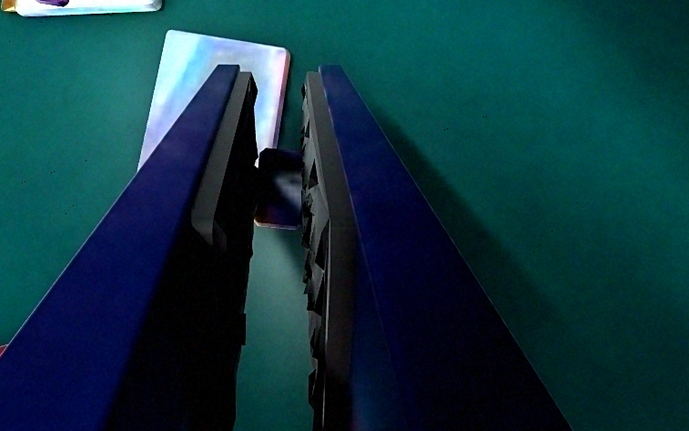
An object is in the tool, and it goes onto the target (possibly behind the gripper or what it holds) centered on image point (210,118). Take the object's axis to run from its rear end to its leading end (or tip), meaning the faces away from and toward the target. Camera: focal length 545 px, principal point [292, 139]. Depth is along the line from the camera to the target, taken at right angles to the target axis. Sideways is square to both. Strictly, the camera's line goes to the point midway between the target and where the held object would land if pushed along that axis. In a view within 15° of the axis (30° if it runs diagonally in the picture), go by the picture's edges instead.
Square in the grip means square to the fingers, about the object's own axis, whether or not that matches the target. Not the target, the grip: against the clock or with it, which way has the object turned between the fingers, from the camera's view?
with
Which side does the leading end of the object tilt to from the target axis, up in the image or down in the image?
Down
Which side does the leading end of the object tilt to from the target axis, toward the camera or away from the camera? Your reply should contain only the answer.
Away
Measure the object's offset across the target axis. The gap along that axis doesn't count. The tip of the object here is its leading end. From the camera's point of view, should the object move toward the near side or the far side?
Toward the far side.
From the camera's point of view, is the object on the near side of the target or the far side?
The near side.
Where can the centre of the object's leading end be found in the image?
[280, 189]
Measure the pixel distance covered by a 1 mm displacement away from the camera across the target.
4.4
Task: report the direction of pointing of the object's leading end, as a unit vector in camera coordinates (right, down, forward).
[-0.01, 0.20, 0.98]
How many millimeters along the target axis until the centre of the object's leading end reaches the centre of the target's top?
15 mm
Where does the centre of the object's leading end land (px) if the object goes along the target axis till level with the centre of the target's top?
[294, 195]
